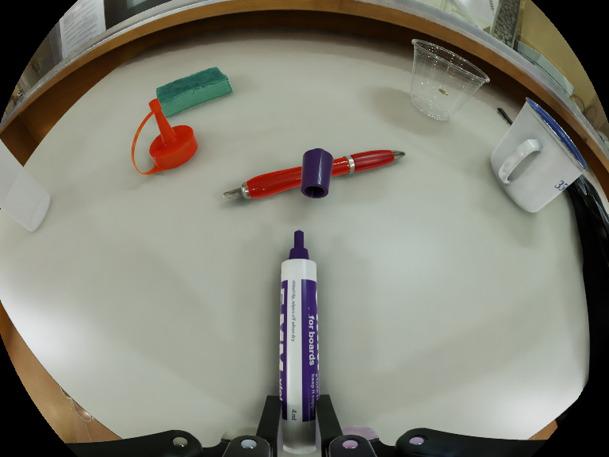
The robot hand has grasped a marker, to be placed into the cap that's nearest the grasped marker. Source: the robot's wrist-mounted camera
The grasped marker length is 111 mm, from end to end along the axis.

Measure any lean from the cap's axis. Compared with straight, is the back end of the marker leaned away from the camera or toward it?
Toward the camera
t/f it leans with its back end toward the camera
true
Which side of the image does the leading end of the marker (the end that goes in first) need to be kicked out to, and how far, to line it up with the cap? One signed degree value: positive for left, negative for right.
-7°
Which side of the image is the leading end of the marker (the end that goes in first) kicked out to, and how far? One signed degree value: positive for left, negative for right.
7°
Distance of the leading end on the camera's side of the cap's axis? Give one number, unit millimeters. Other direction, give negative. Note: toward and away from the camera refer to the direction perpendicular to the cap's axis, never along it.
-3.4
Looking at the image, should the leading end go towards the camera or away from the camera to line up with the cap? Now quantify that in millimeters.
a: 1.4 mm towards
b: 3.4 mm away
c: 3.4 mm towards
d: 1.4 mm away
c
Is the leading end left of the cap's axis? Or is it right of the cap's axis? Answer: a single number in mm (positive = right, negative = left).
-5.8
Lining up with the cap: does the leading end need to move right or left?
Right
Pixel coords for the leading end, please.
[299, 229]
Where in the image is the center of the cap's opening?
[314, 191]
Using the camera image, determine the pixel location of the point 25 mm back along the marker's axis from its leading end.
[298, 275]
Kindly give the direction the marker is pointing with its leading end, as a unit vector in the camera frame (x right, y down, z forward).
[-0.01, -0.89, 0.46]
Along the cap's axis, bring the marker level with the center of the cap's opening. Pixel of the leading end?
[303, 193]
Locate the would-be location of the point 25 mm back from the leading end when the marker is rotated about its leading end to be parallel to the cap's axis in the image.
[292, 276]
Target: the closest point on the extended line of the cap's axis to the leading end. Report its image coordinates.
[310, 228]
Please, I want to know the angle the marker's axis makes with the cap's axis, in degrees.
9
